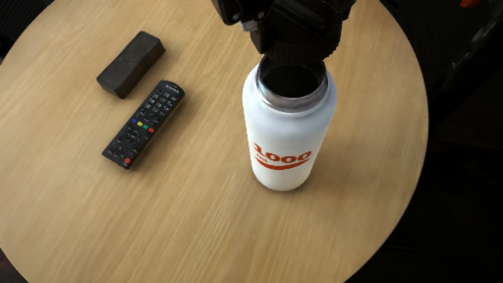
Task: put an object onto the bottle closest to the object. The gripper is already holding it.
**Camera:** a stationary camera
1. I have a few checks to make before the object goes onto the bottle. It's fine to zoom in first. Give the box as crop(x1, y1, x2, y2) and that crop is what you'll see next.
crop(220, 0, 390, 170)
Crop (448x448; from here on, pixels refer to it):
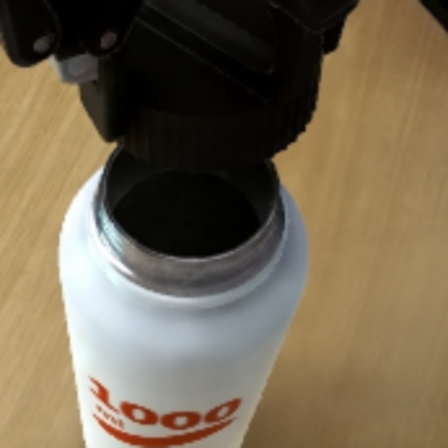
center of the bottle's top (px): [190, 186]
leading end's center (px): [206, 98]
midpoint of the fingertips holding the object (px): [206, 93]
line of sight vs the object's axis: 50°
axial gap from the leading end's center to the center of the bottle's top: 10.4 mm
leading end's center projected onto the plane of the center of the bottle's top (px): [204, 120]
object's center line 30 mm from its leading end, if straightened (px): [216, 24]

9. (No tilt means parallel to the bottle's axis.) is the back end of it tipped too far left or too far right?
left

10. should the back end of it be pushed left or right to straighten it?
right

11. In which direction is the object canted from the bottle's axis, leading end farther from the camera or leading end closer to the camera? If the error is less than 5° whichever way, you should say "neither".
closer

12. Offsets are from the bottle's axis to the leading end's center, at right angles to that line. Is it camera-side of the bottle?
No.
